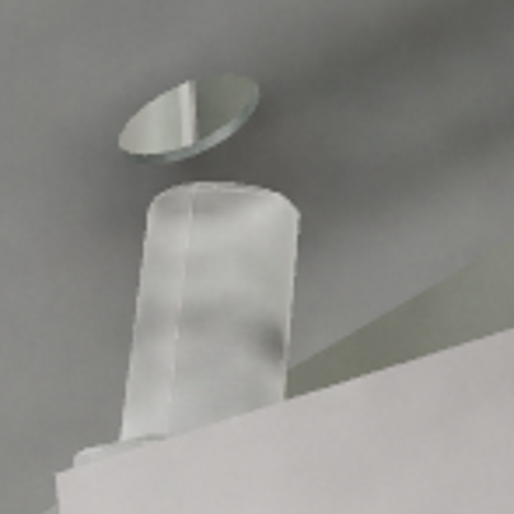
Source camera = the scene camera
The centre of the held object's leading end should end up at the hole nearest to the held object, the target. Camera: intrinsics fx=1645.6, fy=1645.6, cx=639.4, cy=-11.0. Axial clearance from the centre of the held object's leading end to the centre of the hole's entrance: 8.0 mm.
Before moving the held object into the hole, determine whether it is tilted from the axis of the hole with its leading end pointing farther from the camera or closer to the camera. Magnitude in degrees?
closer, 4°

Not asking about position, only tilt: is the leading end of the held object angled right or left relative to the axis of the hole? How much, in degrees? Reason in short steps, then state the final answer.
Leading end at (225, 203)
10 mm back along its center line: (212, 335)
If it were straight, that would be at (280, 315)
The difference has a component of 70.0 px left
At about 14.36 px/mm, that's 70.0 / 14.36 = 4.9 mm
Its tail end leans asin(4.9 / 10) = 29° that way, so its leading end points right
Answer: right, 29°

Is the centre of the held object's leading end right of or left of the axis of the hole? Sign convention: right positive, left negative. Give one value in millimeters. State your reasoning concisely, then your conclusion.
Leading end at (225, 203), hole at (189, 119)
Gap along the axis ≈ 8.0 mm
Pushed straight in, it lands at (185, 119)
Its miss has a component of 4.5 px left
Scale that way ≈ 13.42 px/mm
Offset = 4.5 / 13.42 = 0.3 mm
Answer: -0.3
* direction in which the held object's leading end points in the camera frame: [-0.01, -0.90, 0.44]
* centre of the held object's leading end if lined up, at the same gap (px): (230, 202)
